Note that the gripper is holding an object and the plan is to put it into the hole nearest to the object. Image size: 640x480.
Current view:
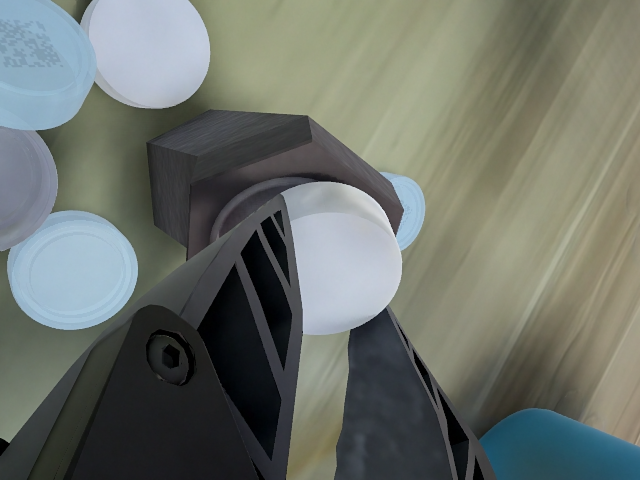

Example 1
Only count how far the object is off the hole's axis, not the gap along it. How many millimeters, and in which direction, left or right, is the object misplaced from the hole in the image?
6 mm, right
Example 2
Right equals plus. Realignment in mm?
-6 mm
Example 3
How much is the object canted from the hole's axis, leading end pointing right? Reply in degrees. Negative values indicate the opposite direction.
-1
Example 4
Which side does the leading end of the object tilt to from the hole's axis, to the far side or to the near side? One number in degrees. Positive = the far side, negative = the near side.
-1
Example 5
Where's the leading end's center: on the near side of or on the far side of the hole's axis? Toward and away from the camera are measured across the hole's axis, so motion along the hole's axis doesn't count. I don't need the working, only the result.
Near side
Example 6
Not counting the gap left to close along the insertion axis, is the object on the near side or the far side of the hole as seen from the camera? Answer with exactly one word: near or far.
near
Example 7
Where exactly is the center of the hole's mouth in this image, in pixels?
[291, 250]
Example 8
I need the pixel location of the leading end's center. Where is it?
[319, 245]
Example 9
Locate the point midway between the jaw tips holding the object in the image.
[324, 248]
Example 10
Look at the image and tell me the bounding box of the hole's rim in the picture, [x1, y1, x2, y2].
[215, 183, 365, 307]
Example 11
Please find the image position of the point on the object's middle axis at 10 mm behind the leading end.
[324, 273]
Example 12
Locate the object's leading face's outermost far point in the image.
[324, 300]
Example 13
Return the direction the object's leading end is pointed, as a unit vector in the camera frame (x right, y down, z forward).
[-0.10, -0.56, 0.82]
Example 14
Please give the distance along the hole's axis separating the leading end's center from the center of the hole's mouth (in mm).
5
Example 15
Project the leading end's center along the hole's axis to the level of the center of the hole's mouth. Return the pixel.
[318, 234]
